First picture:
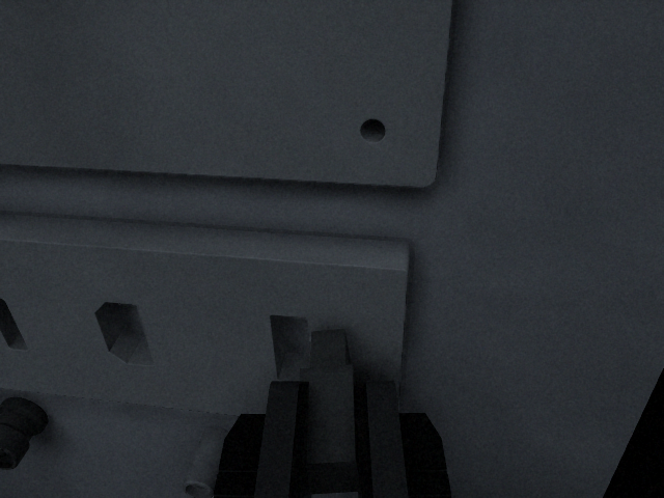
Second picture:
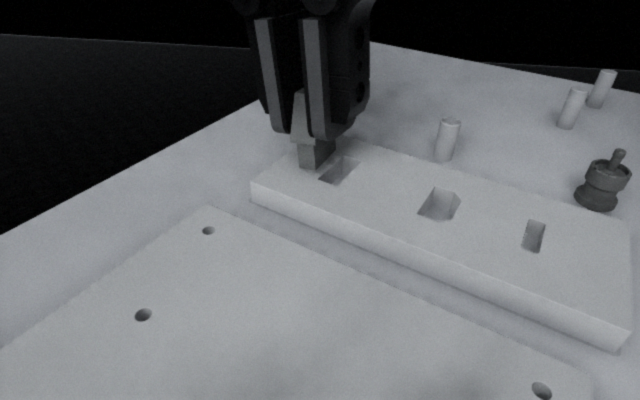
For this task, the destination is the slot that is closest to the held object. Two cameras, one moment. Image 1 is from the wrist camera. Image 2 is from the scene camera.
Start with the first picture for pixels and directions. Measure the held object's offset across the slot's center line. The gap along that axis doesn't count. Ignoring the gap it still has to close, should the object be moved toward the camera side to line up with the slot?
No
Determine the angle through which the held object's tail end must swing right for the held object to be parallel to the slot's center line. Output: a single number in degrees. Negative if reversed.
-8
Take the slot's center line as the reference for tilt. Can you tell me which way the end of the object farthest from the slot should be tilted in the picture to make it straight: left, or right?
Left
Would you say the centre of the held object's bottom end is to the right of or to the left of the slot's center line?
right
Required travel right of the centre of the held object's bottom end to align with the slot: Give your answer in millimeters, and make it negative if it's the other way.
-9.0
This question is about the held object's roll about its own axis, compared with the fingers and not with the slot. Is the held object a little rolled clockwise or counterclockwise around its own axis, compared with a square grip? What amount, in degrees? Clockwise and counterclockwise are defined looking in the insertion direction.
6 deg counterclockwise
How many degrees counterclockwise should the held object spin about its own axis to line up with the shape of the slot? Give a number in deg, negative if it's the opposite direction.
-6
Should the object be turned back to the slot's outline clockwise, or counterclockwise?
clockwise
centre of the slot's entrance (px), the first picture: [291, 351]
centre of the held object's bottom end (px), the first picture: [334, 361]
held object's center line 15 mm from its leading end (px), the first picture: [333, 424]
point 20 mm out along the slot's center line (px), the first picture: [268, 432]
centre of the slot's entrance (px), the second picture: [340, 169]
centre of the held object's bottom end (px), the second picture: [318, 158]
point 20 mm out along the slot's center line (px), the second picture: [344, 118]
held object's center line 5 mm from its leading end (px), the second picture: [317, 146]
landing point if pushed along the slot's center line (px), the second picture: [318, 162]
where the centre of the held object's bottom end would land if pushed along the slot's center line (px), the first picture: [335, 355]
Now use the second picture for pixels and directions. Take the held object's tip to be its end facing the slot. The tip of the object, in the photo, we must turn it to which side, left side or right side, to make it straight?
left
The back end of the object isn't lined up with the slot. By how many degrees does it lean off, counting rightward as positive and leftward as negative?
-6°
